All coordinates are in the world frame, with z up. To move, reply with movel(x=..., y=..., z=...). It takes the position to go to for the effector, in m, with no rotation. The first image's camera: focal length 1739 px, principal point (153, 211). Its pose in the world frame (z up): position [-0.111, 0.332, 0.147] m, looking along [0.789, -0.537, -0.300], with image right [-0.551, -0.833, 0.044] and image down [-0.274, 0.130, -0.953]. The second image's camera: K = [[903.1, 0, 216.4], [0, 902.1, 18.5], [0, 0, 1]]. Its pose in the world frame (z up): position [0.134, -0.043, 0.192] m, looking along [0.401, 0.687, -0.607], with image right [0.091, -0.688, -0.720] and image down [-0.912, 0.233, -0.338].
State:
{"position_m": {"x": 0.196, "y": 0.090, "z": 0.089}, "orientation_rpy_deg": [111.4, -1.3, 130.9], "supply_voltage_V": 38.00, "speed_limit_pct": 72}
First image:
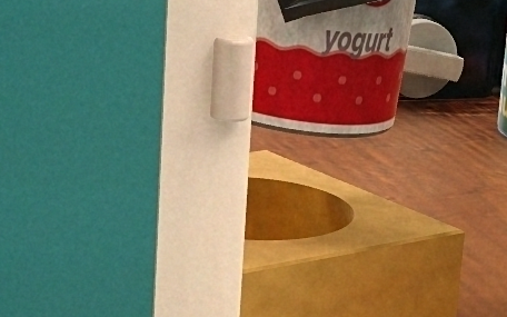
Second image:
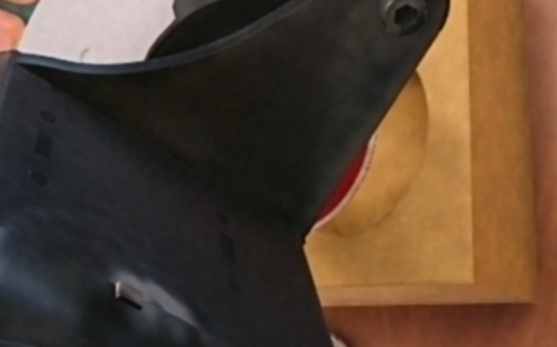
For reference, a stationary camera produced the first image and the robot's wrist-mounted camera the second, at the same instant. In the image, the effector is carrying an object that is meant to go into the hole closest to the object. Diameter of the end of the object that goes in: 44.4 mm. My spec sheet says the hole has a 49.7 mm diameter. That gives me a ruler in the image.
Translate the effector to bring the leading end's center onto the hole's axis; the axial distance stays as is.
movel(x=0.204, y=0.096, z=0.089)
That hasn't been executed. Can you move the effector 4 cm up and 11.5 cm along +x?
movel(x=0.311, y=0.090, z=0.129)
